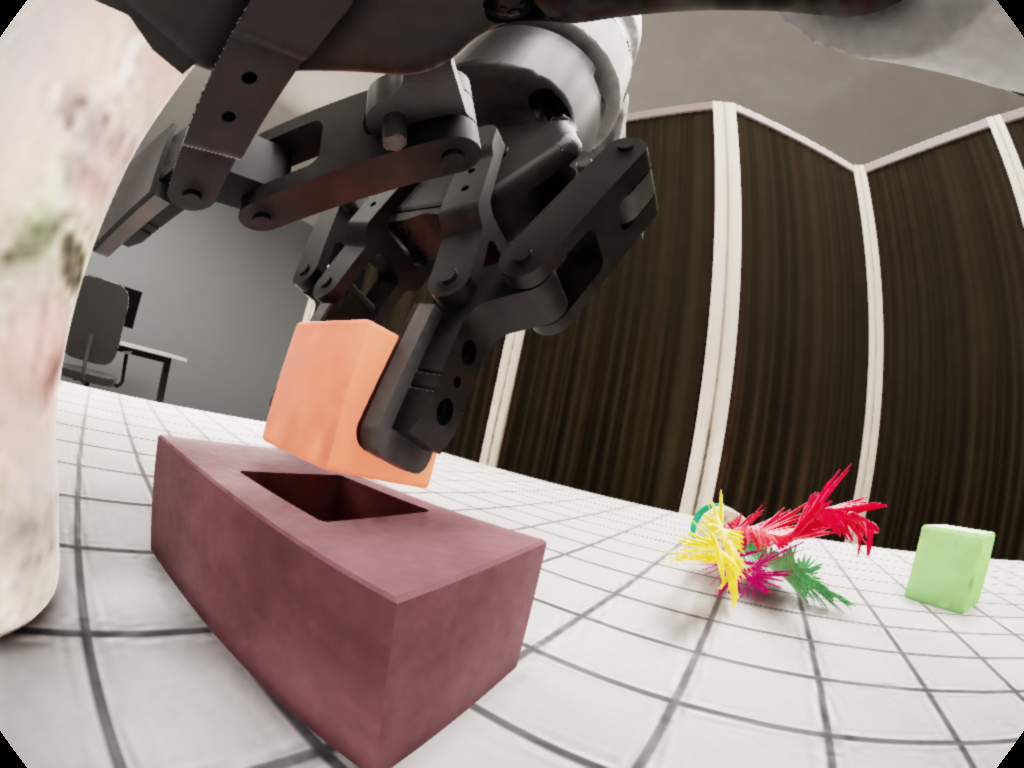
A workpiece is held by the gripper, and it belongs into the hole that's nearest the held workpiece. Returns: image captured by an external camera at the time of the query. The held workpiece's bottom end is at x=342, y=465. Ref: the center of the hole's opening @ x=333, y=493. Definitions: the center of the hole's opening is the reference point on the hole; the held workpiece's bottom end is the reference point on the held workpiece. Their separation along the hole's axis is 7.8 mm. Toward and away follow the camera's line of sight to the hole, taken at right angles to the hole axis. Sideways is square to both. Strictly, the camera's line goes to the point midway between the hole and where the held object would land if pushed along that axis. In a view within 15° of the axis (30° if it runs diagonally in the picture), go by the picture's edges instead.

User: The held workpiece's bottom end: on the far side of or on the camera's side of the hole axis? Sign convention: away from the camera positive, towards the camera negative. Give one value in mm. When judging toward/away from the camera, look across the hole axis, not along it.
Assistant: 1.5

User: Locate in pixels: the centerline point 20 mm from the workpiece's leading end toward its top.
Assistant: x=361, y=395

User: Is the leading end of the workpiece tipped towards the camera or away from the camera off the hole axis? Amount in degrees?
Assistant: towards, 5 deg

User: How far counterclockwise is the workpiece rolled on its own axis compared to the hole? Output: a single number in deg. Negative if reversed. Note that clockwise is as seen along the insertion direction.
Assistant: -7

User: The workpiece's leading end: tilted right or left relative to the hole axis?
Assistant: left

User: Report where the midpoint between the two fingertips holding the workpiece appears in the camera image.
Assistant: x=346, y=421

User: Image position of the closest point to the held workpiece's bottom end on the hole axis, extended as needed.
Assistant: x=337, y=465

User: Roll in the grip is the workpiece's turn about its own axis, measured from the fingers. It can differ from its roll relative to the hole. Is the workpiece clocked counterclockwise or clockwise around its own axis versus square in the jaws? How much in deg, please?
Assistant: clockwise, 6 deg

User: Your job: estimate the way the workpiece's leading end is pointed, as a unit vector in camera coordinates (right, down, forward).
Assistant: [-0.23, 0.95, -0.20]

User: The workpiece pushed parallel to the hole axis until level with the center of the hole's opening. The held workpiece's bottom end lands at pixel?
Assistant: x=337, y=492

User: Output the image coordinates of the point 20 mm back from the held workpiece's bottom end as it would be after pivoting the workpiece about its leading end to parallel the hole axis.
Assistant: x=356, y=393
